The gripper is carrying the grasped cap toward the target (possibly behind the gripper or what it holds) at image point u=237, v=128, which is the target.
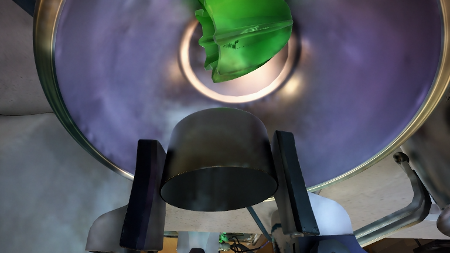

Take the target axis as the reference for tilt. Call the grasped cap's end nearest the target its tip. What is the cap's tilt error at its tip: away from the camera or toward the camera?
The tip is off by 5° toward the camera.
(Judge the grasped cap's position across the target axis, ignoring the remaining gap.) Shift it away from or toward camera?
Away
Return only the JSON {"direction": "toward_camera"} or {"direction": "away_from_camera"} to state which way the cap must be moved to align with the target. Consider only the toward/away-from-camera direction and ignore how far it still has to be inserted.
{"direction": "away_from_camera"}
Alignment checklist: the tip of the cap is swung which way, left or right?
left
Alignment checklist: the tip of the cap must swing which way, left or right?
right
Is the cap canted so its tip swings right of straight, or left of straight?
Left
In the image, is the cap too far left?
Yes
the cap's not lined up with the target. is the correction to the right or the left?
to the right
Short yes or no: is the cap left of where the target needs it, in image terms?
Yes
